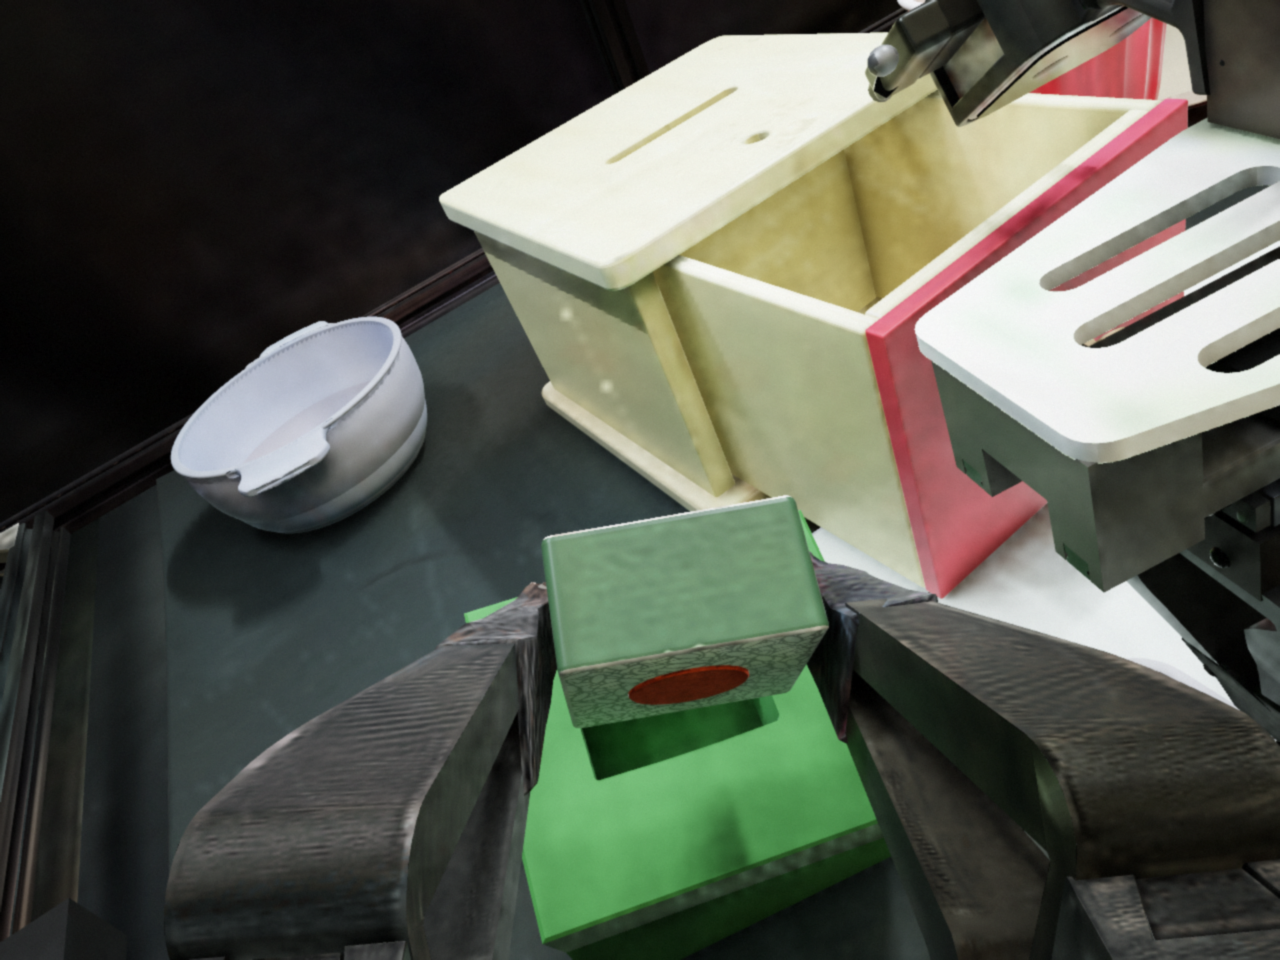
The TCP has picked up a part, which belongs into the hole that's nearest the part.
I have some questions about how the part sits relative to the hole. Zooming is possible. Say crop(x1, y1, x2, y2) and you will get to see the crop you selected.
crop(470, 510, 900, 940)
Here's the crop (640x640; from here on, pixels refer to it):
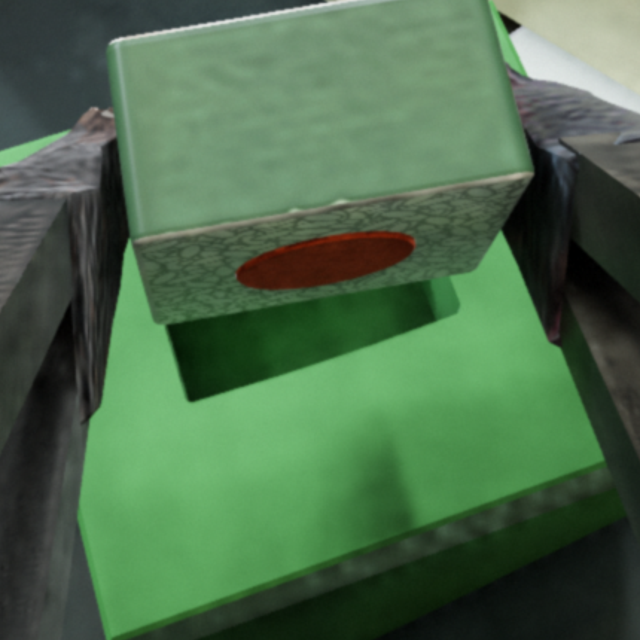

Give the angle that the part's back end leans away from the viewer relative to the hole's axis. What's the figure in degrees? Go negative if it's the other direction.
-4

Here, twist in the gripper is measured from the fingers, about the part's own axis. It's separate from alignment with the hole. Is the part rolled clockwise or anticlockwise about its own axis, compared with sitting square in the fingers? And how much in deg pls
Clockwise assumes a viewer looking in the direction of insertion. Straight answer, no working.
Anticlockwise, 5°

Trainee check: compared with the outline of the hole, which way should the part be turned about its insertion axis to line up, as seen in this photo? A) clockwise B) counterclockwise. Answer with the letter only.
B

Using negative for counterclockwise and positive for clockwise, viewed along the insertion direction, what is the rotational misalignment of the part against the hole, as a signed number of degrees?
+8°

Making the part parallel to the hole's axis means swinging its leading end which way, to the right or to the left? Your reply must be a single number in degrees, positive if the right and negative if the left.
1

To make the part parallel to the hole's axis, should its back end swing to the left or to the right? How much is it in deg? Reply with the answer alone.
Left, 1°
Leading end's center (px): (300, 208)
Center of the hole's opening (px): (299, 278)
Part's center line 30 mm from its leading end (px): (306, 127)
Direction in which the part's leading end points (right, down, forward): [0.01, 0.43, 0.90]
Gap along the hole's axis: 0.0295 m
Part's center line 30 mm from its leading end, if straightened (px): (299, 106)
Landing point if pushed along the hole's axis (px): (300, 280)
